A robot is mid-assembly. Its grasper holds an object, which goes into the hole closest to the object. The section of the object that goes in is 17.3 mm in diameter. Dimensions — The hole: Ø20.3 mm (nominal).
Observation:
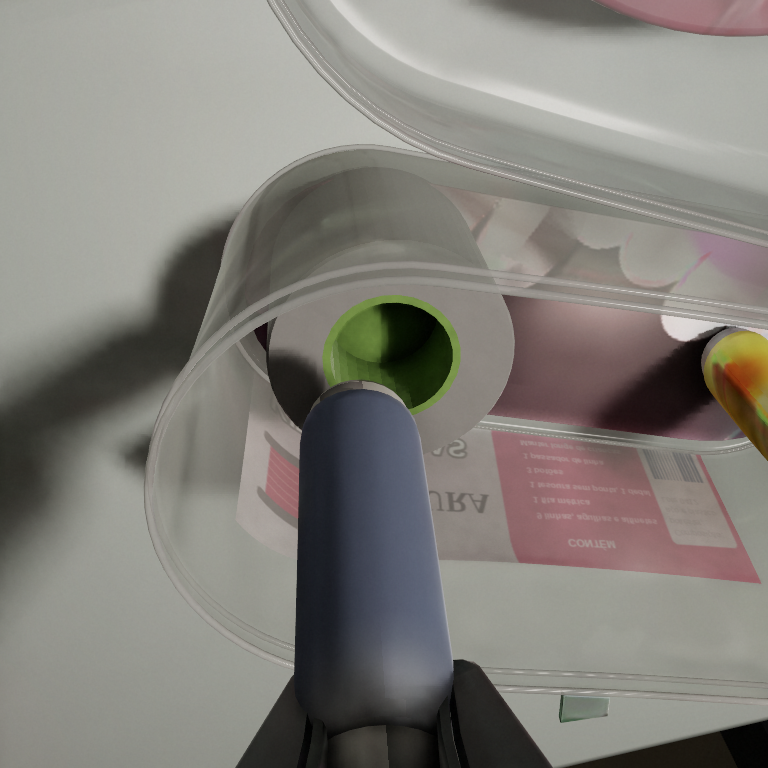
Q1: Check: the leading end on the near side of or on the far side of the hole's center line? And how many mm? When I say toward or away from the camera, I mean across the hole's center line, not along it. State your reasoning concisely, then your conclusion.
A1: Leading end at (358, 419), hole at (392, 359)
Gap along the axis ≈ 17.9 mm
Pushed straight in, it lands at (351, 360)
Its miss has a component of 5.1 px to the near side
Scale that way ≈ 5.37 px/mm
Offset = 5.1 / 5.37 = 0.9 mm
Answer: 0.9 mm to the near side
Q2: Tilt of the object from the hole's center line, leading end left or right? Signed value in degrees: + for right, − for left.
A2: 1
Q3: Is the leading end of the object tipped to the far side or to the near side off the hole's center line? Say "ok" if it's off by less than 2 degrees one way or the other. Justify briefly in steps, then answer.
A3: If it were straight, the object would be seen about 33° from end-on
It's seen about 37° from end-on
Its back end leans 37 - 33 = 4° to the far side, so its leading end points to the near side
Answer: near side
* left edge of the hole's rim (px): (330, 369)
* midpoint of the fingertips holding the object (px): (379, 718)
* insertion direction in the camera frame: [-0.09, -0.50, 0.86]
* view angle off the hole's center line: 29 degrees
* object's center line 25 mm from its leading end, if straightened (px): (371, 531)
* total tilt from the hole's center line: 4 degrees
